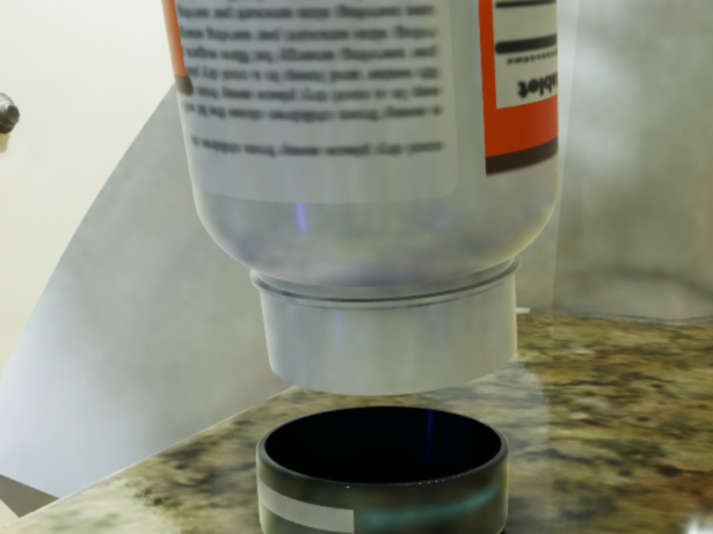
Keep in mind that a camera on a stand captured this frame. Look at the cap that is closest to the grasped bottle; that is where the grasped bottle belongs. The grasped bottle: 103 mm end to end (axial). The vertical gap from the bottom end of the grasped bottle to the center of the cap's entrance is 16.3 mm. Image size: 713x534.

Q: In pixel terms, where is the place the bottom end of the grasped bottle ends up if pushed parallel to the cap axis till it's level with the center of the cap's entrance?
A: (396,451)
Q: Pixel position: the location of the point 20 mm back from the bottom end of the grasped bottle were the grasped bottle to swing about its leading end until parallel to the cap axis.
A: (394,214)
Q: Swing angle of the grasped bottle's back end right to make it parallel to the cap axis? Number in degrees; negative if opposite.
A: +4
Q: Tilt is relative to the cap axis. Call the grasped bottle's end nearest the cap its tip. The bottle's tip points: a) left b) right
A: b
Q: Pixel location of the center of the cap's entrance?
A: (385,441)
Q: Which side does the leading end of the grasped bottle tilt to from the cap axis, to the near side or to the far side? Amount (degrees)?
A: Far side, 5°
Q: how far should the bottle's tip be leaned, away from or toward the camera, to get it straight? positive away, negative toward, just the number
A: -5°
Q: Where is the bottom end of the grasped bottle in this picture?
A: (395,349)
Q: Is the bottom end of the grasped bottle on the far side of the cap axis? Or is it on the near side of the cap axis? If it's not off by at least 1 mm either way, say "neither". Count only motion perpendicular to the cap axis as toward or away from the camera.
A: Near side
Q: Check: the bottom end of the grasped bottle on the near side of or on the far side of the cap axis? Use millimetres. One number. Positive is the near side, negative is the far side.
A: +4.7
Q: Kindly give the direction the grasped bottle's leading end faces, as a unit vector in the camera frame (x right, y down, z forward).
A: [0.02, 0.91, 0.42]
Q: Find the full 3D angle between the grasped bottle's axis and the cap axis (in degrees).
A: 7°
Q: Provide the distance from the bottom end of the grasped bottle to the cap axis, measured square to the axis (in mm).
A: 5.0 mm
